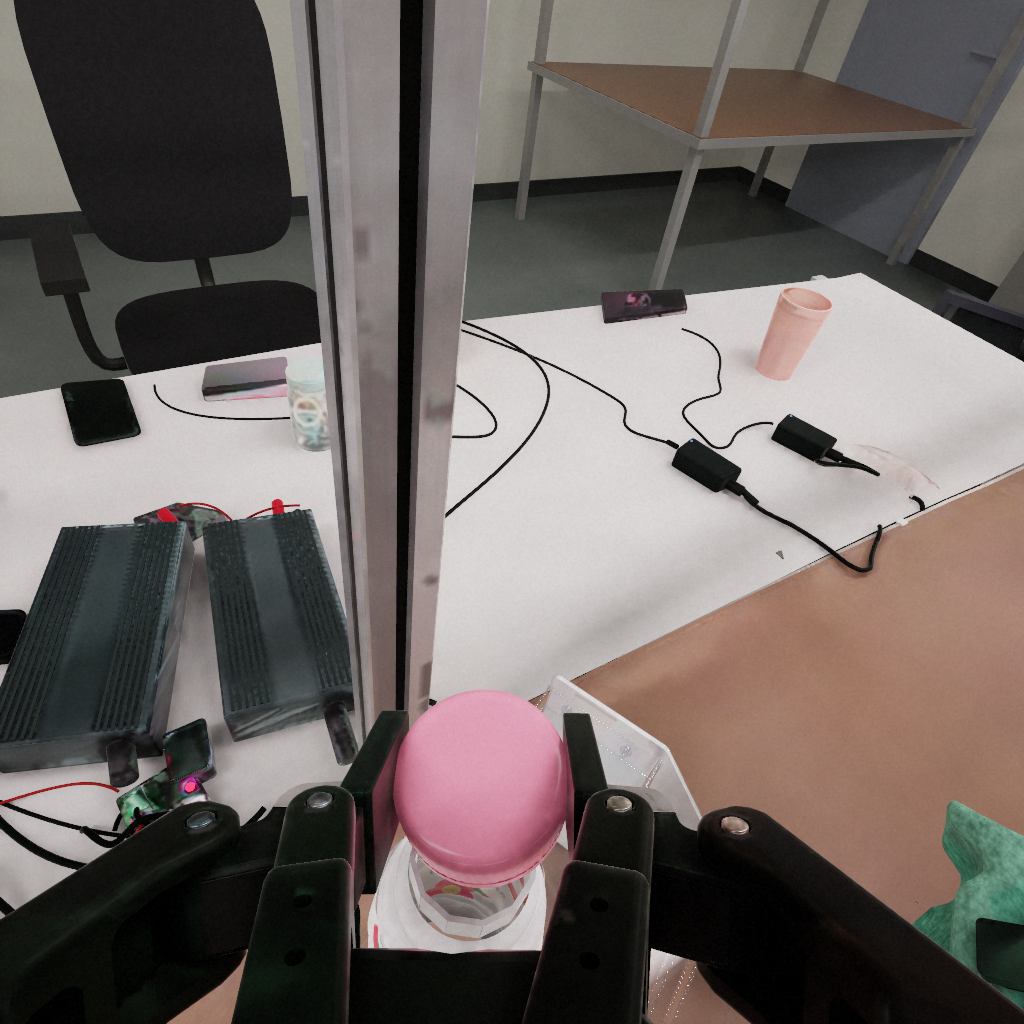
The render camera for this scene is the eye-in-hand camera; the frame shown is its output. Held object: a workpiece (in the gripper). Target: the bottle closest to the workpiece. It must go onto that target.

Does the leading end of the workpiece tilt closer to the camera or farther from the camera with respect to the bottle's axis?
Farther

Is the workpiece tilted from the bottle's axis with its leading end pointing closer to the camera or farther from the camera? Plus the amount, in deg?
Farther, 7°

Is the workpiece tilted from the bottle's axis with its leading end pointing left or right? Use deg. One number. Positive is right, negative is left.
7

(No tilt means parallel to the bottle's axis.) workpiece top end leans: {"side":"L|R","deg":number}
{"side":"L","deg":7}

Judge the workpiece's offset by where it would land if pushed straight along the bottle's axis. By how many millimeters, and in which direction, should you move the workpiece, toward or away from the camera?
4.1 mm toward the camera

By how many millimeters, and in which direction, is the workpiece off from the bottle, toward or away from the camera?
4.1 mm away from the camera

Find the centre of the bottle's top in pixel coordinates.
[475, 851]

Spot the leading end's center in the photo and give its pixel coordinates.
[484, 792]

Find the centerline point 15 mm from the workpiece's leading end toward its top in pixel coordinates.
[481, 772]

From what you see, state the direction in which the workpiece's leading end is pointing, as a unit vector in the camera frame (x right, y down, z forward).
[0.01, 0.64, 0.77]

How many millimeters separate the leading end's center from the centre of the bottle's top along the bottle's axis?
29.2 mm

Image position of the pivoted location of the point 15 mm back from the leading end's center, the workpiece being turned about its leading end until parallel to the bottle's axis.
[490, 765]

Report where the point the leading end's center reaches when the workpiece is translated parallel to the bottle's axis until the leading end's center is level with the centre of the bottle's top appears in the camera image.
[474, 834]
